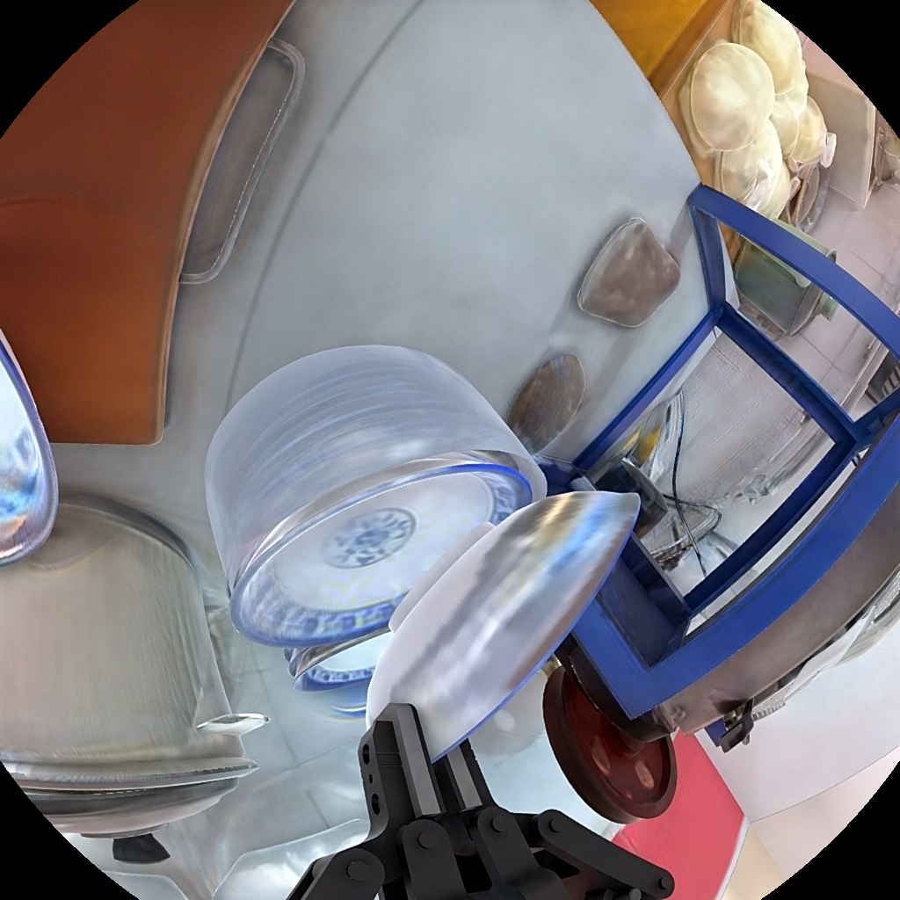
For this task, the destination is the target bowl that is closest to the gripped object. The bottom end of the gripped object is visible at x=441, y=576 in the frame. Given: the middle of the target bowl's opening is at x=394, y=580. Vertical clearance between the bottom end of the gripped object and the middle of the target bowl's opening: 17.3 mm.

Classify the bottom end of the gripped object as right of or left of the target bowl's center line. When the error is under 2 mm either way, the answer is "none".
Right
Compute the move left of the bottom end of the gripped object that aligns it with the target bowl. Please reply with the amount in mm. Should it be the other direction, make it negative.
22.3
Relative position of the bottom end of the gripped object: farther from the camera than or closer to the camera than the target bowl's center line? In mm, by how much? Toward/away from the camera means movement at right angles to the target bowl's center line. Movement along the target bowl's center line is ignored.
21.0 mm closer
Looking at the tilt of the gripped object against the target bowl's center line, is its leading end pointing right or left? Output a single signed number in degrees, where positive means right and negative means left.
-18
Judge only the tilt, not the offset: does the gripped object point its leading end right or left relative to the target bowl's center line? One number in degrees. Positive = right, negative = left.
-18
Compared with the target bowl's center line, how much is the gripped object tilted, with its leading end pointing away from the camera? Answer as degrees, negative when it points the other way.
-7
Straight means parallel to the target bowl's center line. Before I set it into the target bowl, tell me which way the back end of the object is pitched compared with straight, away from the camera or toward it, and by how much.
Away from the camera by 7°
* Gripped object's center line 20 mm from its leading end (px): x=471, y=604
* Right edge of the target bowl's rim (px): x=525, y=510
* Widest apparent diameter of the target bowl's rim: 307 px
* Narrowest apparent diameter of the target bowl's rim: 123 px
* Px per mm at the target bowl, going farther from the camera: 0.6
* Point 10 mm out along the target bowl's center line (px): x=402, y=595
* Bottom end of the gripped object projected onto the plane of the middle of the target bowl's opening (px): x=425, y=548
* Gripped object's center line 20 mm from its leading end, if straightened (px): x=461, y=611
